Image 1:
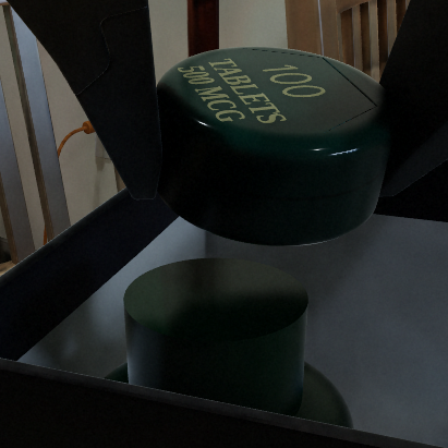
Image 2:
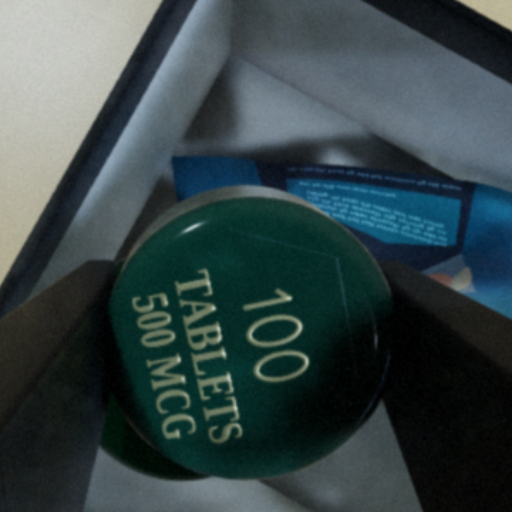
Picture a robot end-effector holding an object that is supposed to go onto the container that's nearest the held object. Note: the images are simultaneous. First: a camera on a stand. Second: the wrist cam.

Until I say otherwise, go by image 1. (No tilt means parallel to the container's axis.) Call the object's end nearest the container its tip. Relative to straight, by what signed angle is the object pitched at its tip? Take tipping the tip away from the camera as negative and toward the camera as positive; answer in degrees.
-10°
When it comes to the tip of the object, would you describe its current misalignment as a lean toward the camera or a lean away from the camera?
Away
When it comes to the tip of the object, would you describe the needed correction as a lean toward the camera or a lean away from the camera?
Toward
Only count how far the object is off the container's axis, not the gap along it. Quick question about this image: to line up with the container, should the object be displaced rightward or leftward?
It should be displaced leftward.
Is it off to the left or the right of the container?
right
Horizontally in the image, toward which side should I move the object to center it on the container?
The left.
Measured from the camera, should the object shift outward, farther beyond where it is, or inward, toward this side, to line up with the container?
Inward
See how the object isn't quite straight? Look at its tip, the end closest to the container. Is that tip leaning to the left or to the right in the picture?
Left
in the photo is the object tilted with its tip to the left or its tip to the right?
left
